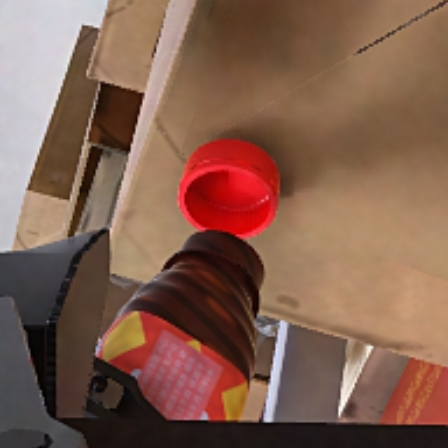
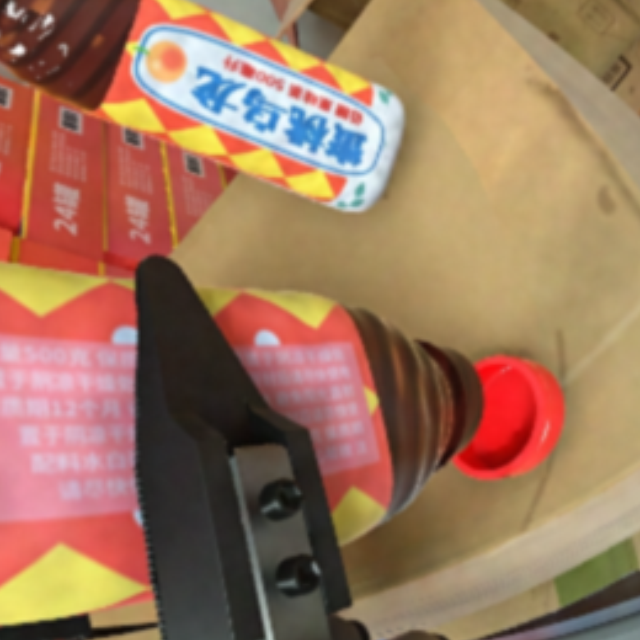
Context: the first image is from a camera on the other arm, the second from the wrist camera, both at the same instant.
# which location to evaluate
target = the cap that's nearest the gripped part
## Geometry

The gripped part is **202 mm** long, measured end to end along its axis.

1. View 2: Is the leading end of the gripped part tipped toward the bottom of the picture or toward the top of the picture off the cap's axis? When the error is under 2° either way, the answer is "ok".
up
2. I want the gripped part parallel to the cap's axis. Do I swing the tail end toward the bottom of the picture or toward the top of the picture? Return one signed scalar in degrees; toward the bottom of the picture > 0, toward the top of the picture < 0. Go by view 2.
-10
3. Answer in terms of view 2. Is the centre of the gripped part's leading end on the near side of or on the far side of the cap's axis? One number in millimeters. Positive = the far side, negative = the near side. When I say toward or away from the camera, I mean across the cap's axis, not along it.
0.5
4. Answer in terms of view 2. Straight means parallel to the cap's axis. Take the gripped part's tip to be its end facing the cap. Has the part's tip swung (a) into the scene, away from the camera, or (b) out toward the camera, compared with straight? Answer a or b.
a
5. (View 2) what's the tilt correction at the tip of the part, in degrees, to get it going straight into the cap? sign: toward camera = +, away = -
+7°
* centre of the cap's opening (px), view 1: (227, 203)
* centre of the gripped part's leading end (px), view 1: (222, 264)
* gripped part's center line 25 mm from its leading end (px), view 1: (200, 309)
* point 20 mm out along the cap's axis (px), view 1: (220, 238)
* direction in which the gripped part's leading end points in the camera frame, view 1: [0.31, -0.44, 0.84]
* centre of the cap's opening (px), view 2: (490, 417)
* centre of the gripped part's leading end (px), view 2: (433, 404)
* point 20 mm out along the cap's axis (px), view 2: (455, 415)
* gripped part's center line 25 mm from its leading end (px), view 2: (383, 415)
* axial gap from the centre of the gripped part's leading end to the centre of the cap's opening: 31.8 mm
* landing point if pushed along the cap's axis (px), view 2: (491, 408)
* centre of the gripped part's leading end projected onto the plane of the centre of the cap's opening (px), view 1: (232, 206)
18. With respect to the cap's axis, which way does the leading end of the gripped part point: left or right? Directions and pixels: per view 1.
right
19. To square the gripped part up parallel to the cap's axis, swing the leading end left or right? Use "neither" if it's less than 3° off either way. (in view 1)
left
